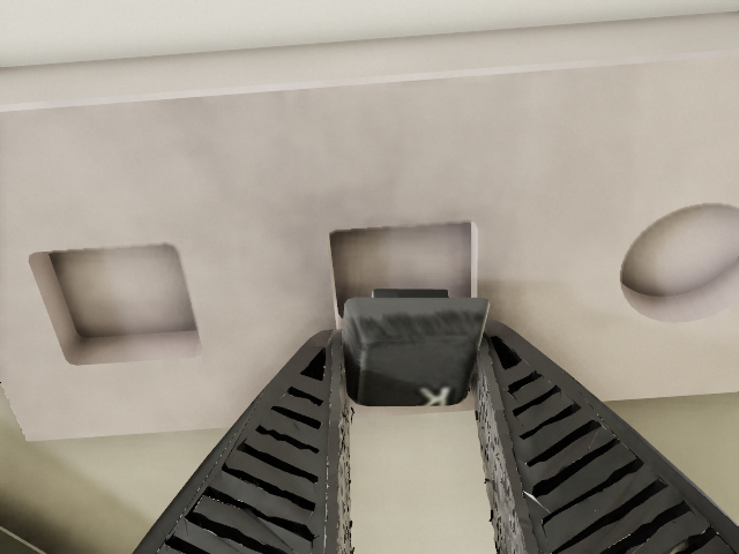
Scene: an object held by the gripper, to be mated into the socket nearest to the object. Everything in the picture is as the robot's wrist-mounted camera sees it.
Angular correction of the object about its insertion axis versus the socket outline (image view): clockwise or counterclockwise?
counterclockwise

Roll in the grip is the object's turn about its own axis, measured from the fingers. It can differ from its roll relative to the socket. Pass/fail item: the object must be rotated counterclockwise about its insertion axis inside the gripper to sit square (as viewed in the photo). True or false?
True

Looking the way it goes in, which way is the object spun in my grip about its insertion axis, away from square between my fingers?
Clockwise

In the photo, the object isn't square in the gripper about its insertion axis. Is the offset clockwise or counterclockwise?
Clockwise

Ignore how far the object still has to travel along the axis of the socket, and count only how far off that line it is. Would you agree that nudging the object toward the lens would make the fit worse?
No

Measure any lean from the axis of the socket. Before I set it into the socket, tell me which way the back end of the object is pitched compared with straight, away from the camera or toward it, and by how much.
Away from the camera by 9°
